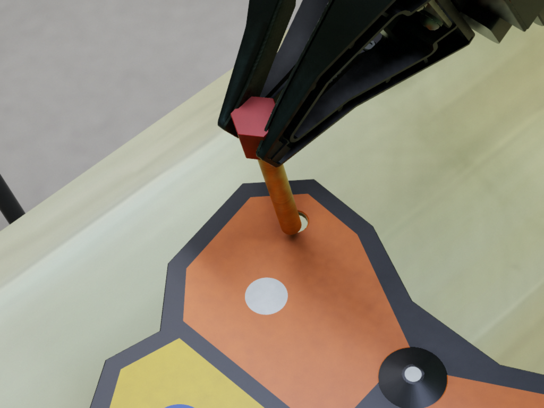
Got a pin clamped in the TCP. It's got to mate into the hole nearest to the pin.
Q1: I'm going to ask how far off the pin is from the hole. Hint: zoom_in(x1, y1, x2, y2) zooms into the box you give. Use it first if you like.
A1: zoom_in(240, 170, 350, 280)
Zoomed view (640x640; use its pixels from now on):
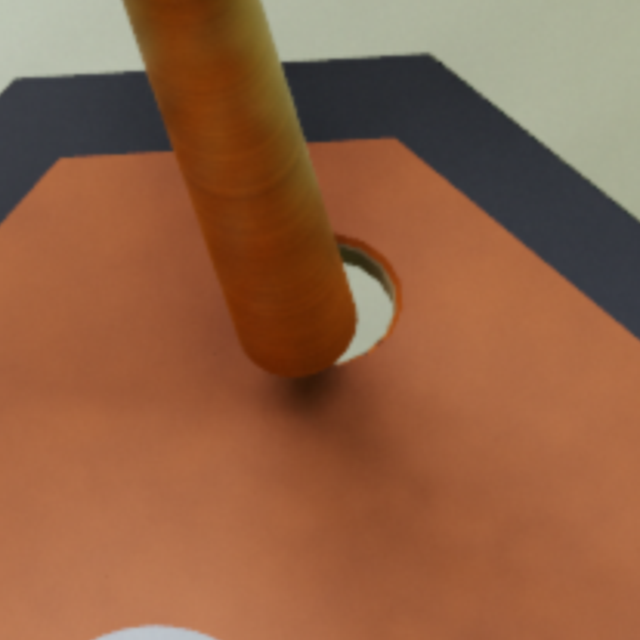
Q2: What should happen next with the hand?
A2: Swing the pin's rear end 7 degrees right and 7 degrees to the far side, pivoting on its leading end. Move the pin 1.6 mm right and 5.0 mm to the far side. Then slide it straight in.
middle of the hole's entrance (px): (322, 300)
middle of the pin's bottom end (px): (300, 332)
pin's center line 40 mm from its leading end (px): (205, 43)
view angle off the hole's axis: 34 degrees
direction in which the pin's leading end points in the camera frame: [0.16, 0.46, 0.88]
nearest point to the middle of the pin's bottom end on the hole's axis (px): (321, 268)
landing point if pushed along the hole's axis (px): (301, 363)
